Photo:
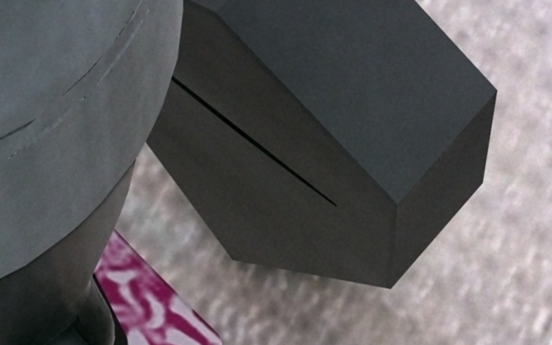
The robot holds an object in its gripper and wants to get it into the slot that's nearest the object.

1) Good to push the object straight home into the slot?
Not yet. Swing the object's back end 10 degrees right and 12 degrees away from the camera, pivoting on its leading end. Shift the object 2.5 mm left and 3.7 mm away from the camera. Then push it straight in.
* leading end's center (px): [128, 238]
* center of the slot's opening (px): [221, 117]
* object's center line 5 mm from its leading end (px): [109, 252]
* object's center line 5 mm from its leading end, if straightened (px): [111, 257]
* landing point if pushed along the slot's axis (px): [234, 122]
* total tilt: 16 degrees
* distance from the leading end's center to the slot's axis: 4.5 mm
